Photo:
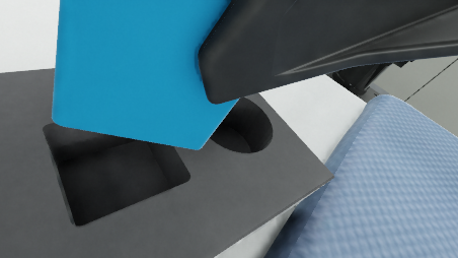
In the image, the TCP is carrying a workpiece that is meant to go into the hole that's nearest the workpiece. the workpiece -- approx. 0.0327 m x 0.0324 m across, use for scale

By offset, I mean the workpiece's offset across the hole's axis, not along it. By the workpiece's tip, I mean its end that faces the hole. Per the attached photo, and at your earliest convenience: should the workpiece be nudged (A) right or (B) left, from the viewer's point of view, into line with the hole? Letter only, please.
B
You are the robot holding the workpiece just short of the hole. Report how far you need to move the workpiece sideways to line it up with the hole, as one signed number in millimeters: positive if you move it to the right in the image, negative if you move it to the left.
-4.9 mm
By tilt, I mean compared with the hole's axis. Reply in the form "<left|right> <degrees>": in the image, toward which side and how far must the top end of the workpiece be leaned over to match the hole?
left 12
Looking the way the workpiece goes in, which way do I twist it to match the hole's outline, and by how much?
Counterclockwise, 23°
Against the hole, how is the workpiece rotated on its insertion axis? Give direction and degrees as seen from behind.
Clockwise 23°
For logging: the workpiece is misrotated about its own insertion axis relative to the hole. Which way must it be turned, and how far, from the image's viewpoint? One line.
counterclockwise 23 degrees
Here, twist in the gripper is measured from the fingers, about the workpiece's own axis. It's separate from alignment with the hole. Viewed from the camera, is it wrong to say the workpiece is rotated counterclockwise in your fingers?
Yes
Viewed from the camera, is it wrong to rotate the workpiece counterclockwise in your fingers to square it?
No
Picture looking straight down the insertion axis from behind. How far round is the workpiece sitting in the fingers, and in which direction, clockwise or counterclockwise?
15° clockwise
